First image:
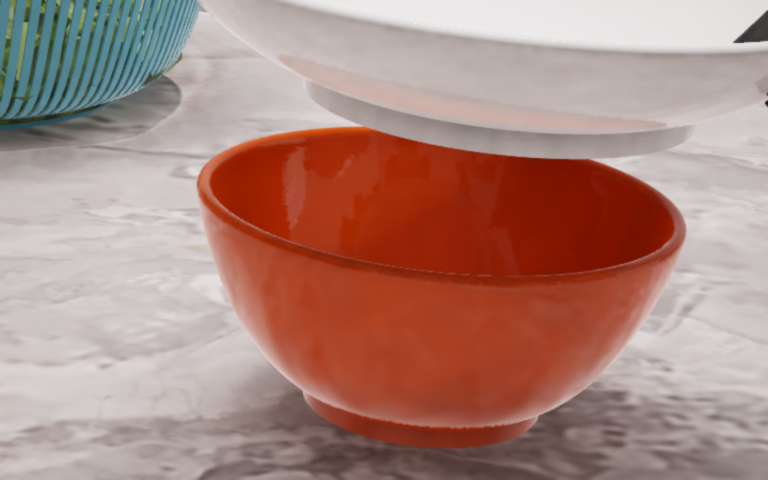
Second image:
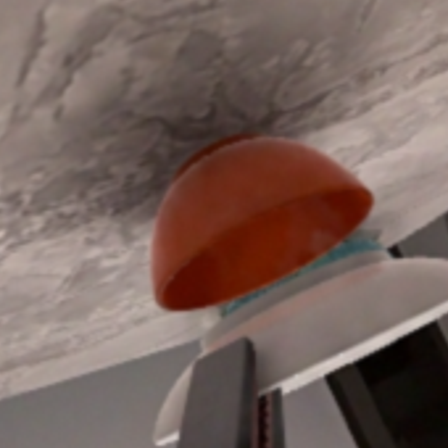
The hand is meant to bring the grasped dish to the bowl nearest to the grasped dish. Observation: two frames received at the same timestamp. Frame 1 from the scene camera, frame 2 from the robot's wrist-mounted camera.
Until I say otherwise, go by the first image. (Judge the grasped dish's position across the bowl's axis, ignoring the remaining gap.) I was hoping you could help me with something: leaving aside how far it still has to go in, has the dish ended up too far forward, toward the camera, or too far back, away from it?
forward
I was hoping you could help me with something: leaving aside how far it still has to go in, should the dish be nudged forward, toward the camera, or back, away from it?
back
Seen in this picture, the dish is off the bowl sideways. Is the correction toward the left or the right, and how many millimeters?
Toward the left, 11 mm
